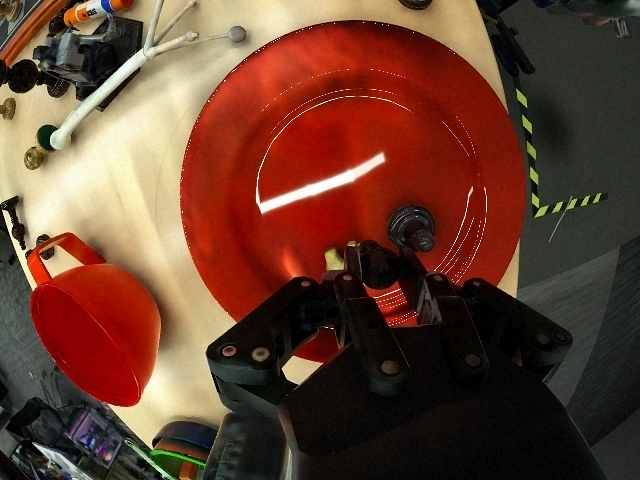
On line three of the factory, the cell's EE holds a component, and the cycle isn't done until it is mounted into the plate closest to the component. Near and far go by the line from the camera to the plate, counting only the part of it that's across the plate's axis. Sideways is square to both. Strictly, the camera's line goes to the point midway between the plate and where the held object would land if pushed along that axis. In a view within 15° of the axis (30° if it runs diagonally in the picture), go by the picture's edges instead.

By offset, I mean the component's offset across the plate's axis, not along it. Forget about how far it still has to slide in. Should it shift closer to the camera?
Yes

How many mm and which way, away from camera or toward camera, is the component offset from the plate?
28.4 mm away from the camera.

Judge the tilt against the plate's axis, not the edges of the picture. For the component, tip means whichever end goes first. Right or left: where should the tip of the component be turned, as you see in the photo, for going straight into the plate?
right

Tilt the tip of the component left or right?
Right

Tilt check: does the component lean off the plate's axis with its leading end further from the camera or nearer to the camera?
Further

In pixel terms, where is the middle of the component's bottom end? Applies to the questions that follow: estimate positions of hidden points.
(369, 250)

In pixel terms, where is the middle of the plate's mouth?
(366, 207)

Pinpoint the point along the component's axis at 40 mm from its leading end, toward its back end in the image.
(382, 273)

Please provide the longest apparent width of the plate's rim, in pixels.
309 px

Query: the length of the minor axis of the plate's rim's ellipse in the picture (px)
301 px

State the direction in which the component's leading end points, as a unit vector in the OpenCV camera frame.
[-0.01, -0.28, 0.96]

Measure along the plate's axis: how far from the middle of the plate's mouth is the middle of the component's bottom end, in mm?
0.6 mm

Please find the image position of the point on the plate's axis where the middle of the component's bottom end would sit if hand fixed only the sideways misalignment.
(366, 207)

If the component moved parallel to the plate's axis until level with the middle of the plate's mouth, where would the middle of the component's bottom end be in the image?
(369, 250)
